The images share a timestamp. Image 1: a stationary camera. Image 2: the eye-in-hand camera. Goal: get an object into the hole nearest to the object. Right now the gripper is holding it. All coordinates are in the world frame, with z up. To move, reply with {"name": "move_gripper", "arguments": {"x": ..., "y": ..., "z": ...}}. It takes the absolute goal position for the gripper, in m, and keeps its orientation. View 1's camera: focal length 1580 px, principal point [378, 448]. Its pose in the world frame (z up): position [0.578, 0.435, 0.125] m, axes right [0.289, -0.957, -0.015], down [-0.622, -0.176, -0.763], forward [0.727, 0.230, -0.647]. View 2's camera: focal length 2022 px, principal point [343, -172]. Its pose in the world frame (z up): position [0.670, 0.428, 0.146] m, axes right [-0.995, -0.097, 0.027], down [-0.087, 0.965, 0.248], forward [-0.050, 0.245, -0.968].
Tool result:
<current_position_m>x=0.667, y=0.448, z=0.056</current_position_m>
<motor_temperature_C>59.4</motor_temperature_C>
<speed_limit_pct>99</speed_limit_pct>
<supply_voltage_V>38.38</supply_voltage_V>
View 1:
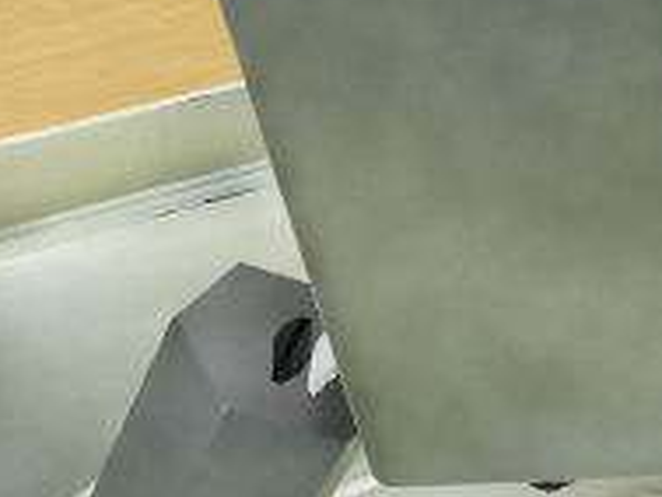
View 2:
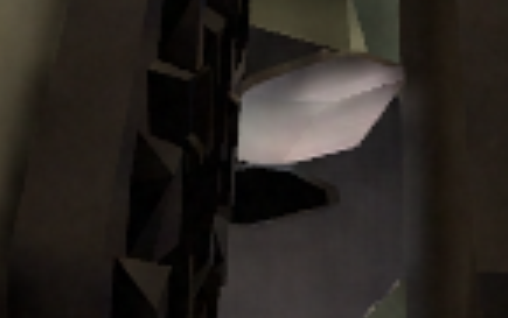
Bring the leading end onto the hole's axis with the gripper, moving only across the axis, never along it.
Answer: {"name": "move_gripper", "arguments": {"x": 0.668, "y": 0.450, "z": 0.057}}
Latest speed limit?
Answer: 99%
